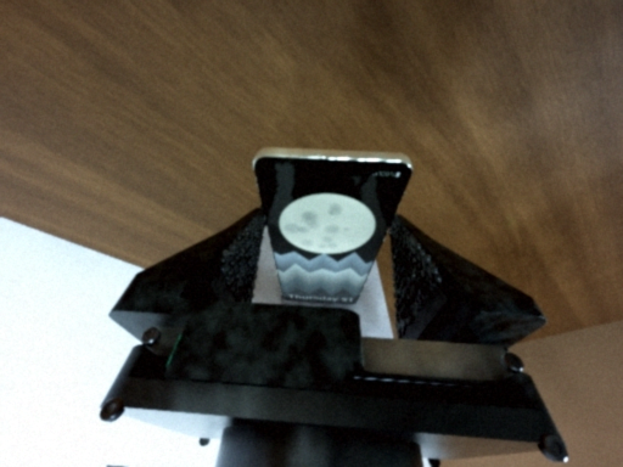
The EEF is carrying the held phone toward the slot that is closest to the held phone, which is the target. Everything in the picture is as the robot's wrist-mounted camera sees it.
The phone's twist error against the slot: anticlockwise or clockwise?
The twist error is clockwise.
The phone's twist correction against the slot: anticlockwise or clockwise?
The twist correction is anticlockwise.
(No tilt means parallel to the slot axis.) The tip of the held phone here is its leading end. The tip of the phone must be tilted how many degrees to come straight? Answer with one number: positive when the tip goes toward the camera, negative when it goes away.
+6°
